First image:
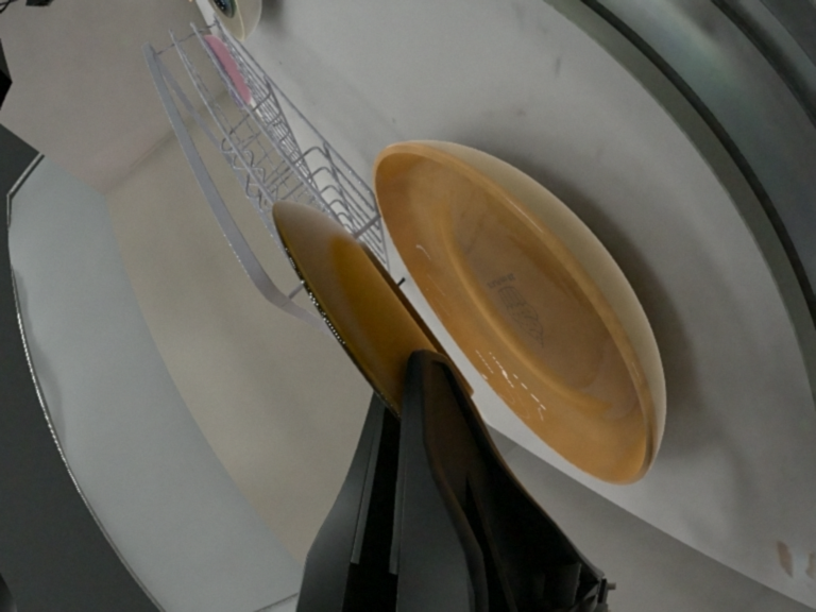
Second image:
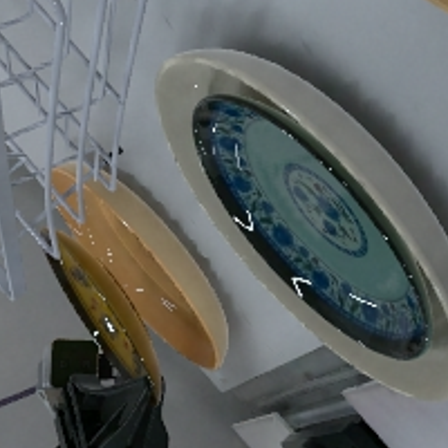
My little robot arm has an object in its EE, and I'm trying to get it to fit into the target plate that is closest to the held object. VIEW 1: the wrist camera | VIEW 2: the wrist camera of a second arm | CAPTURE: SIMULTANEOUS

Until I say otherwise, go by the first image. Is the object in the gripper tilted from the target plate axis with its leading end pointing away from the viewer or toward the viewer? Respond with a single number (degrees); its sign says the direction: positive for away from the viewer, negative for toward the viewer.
-7

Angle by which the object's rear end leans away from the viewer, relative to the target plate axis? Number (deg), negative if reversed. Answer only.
7

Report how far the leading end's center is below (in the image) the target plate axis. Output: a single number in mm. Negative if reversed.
-26.0

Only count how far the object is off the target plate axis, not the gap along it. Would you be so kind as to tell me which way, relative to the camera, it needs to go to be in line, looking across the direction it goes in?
Away from the camera

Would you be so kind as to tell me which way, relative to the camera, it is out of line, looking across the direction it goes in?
Toward the camera
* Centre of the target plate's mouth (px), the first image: x=488, y=332
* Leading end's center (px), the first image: x=418, y=316
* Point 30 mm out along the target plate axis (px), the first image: x=440, y=370
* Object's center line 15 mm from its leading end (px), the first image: x=391, y=336
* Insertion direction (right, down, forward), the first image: [0.80, -0.58, 0.12]
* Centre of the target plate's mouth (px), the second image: x=130, y=271
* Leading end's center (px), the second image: x=120, y=302
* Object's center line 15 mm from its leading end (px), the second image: x=102, y=314
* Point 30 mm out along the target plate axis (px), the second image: x=98, y=297
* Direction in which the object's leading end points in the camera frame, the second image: [0.76, -0.49, 0.42]
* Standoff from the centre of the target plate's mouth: 24.8 mm
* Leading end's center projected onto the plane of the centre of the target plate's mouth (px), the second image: x=146, y=279
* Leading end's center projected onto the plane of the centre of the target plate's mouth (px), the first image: x=462, y=284
